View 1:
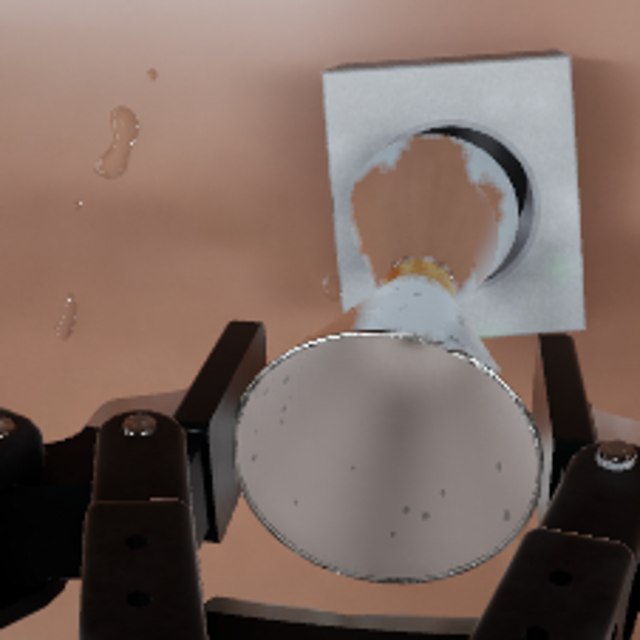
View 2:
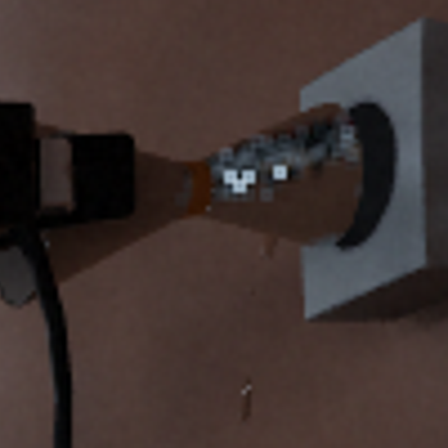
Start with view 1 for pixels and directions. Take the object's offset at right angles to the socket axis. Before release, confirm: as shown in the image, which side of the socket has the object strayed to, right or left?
Left
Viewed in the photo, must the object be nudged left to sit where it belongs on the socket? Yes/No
No
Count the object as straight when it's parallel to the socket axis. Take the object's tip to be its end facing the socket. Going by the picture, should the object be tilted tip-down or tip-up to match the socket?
tip-down
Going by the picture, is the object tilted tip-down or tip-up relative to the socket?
tip-up
